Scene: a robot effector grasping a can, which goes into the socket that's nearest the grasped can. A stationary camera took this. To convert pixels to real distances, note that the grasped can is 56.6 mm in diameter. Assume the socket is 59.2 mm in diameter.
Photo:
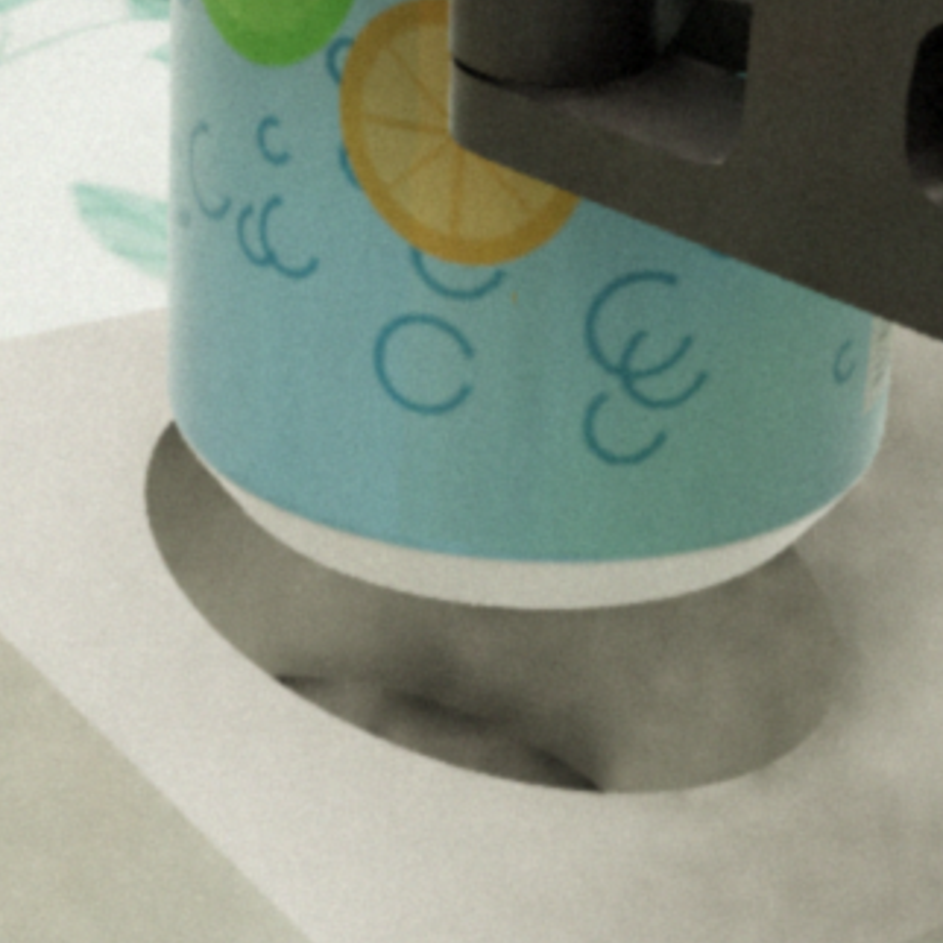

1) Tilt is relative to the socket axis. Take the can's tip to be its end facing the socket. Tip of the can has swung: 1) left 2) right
2
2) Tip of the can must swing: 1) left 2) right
1
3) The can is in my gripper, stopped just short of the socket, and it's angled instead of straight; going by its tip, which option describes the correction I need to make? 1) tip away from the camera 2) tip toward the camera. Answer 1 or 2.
1
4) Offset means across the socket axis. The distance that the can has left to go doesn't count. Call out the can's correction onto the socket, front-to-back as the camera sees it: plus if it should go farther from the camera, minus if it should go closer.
+3 mm
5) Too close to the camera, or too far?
Too close.
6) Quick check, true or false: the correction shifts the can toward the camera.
False
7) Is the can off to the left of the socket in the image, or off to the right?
It's off to the left.
